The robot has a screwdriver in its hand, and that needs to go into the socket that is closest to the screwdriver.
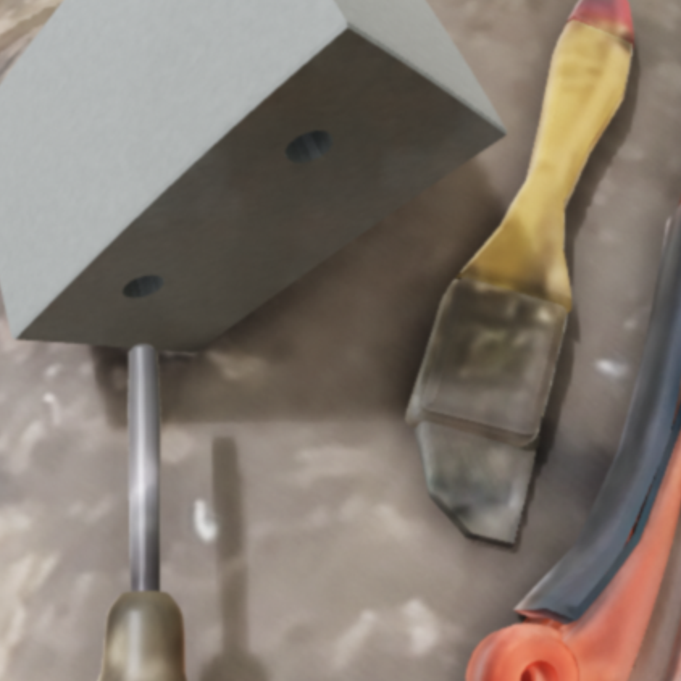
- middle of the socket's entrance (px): [143, 286]
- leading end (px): [143, 347]
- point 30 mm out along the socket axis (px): [198, 471]
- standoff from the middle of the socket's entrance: 7.7 mm
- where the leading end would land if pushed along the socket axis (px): [130, 305]
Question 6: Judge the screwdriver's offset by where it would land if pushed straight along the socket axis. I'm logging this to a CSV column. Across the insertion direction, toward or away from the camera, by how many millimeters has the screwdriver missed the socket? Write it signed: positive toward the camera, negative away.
-4.7
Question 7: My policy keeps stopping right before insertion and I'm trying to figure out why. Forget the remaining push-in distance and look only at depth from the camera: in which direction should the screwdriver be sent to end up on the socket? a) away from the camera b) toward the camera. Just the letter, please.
b
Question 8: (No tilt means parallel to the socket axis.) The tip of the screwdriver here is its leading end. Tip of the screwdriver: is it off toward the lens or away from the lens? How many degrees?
Away from the lens, 3°
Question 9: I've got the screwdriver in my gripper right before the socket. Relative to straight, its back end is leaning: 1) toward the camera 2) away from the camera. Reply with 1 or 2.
1
